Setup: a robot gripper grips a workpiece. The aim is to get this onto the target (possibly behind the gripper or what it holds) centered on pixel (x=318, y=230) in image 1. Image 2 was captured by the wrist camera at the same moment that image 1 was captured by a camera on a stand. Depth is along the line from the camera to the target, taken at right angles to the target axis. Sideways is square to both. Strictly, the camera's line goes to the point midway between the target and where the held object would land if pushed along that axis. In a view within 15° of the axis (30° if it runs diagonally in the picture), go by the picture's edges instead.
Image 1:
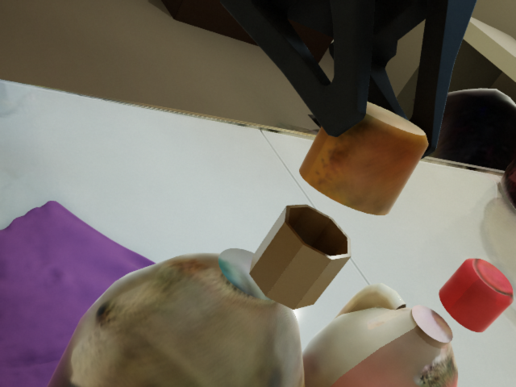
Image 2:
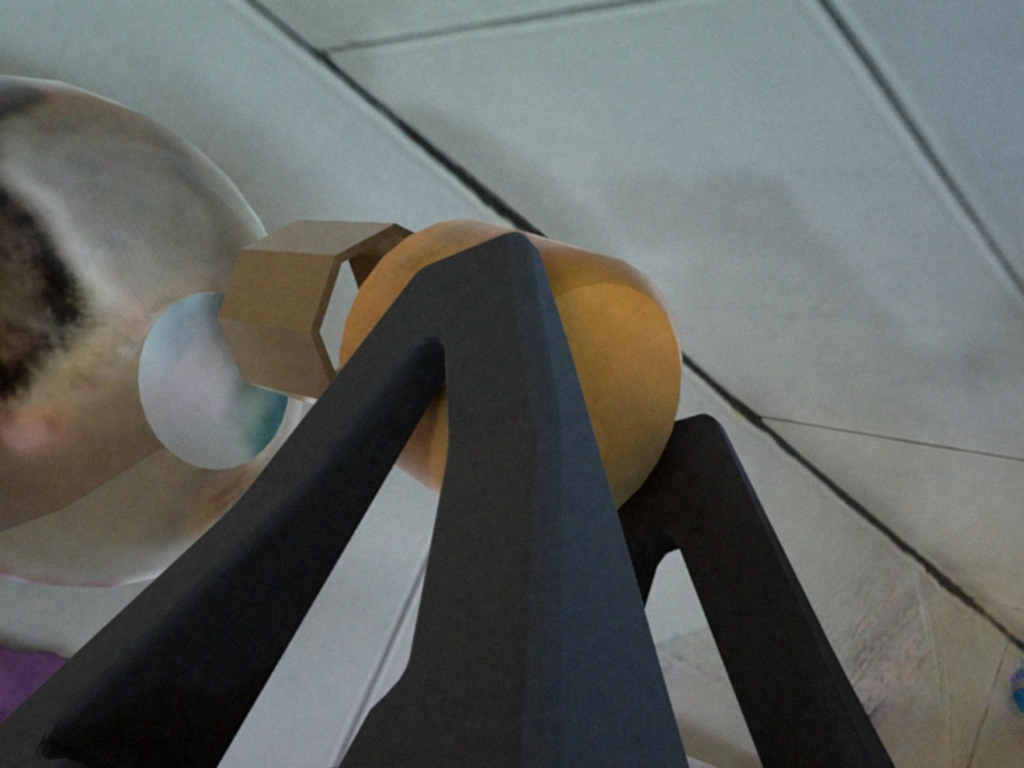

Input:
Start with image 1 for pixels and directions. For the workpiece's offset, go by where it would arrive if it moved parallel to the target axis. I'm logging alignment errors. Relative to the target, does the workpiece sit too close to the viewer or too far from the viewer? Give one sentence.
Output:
It sits too far from the viewer.
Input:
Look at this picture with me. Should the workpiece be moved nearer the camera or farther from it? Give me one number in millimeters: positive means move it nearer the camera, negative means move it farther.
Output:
+3.5 mm
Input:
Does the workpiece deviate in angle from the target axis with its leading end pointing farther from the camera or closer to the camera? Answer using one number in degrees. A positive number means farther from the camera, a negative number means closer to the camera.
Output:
-8
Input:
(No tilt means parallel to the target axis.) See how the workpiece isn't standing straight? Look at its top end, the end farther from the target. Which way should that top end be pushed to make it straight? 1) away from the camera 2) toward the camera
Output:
2
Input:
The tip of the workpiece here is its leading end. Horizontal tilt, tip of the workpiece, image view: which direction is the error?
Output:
Right
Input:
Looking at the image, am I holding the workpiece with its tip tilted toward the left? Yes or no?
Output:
No
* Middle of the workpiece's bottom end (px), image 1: (344, 189)
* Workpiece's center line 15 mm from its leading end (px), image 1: (363, 150)
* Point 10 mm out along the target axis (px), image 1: (333, 209)
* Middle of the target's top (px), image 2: (396, 325)
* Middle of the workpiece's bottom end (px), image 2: (454, 348)
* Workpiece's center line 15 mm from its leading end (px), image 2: (521, 382)
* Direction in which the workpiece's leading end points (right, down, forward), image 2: [-0.57, -0.30, 0.76]
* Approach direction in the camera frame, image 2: [-0.68, -0.12, 0.73]
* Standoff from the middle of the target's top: 16.9 mm
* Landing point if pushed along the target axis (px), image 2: (377, 336)
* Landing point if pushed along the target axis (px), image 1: (318, 225)
